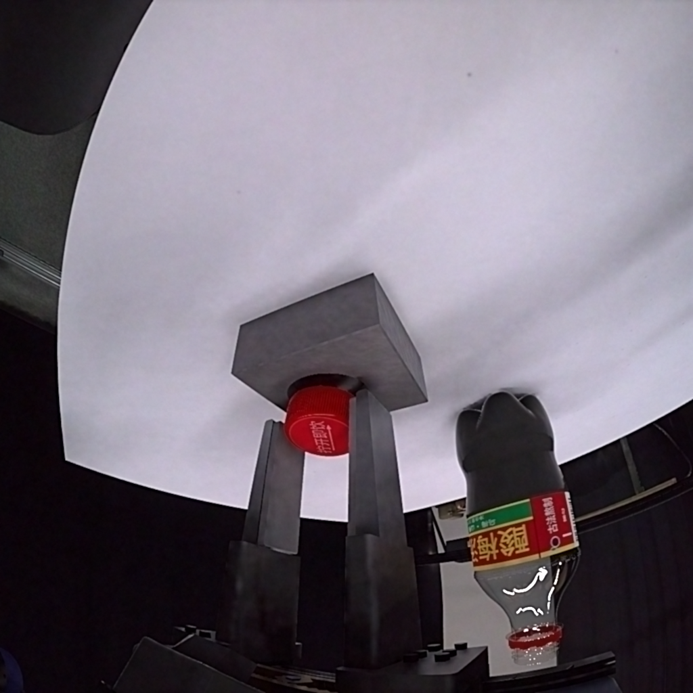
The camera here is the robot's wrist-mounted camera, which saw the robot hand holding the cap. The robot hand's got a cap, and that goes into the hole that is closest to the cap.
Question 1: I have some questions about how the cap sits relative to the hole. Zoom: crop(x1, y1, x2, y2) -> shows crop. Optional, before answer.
crop(230, 320, 400, 490)
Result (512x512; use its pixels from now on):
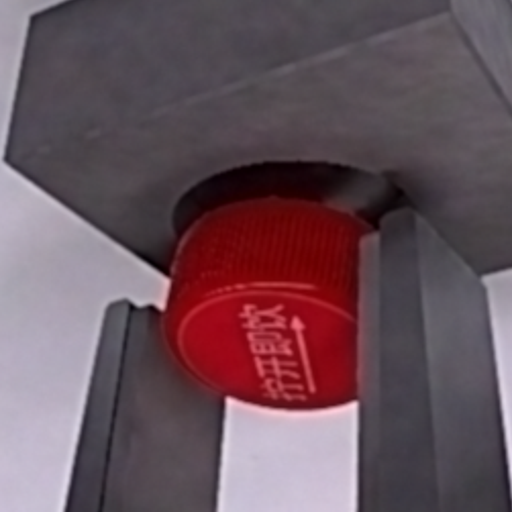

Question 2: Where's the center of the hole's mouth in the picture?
(294, 225)

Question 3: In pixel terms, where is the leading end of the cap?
(291, 275)

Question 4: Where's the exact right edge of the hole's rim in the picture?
(417, 224)

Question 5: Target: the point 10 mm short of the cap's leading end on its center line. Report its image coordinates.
(281, 337)

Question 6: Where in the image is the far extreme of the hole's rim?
(295, 279)

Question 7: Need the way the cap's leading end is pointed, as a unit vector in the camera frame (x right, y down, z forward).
[0.08, -0.64, 0.76]

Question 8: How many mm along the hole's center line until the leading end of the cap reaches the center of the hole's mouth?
5.4 mm

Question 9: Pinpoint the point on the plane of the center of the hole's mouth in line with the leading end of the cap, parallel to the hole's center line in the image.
(291, 237)

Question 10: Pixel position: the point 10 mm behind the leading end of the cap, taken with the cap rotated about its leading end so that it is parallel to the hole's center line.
(292, 347)

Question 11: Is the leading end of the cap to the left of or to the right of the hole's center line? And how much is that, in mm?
Left, 0.5 mm

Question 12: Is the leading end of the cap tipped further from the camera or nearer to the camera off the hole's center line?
Further

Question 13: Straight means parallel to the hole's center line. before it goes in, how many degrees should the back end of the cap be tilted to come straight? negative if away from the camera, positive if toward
-13.1°

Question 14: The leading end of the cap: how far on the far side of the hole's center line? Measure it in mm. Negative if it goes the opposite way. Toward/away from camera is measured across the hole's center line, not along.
3.3

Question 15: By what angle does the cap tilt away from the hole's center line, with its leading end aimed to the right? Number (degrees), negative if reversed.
7.2

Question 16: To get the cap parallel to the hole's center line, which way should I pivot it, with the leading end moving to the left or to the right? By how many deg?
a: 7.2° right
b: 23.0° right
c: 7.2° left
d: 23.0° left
c
